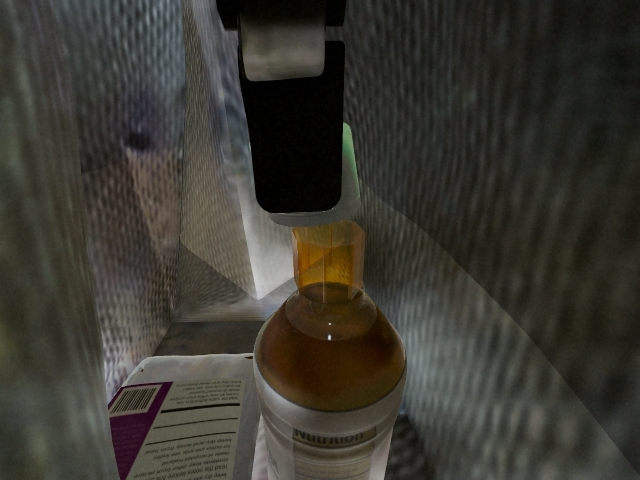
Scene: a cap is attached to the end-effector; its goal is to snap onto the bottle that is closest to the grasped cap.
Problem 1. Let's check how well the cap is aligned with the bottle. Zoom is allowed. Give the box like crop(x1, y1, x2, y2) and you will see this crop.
crop(240, 130, 420, 310)
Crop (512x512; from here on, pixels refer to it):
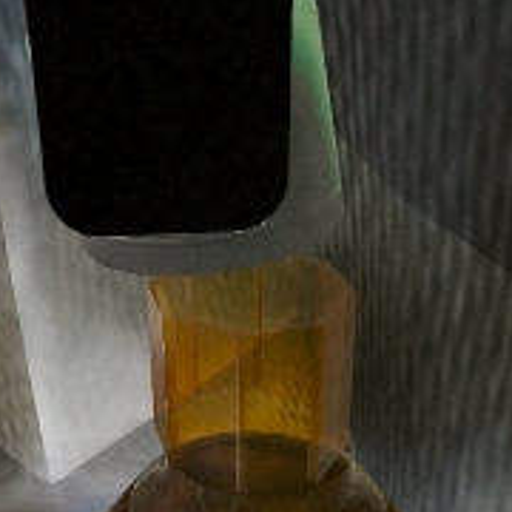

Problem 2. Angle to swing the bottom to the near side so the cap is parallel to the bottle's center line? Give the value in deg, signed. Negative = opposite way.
1

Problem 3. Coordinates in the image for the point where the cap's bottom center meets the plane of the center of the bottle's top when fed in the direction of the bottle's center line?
[212, 286]

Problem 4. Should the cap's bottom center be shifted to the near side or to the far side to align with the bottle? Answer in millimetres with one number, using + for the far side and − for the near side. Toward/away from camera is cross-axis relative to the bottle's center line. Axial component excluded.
0

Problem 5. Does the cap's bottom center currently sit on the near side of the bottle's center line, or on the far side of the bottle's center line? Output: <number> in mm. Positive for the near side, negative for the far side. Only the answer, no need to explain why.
0

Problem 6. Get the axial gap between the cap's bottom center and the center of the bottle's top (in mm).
8 mm

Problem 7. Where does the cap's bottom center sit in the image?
[211, 221]

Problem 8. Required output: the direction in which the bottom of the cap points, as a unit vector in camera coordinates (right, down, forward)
[0.14, 0.88, 0.46]

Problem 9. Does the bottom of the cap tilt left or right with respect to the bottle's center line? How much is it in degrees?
Right, 7°

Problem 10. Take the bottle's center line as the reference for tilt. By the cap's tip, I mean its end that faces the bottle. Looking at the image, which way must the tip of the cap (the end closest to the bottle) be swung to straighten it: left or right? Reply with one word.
left
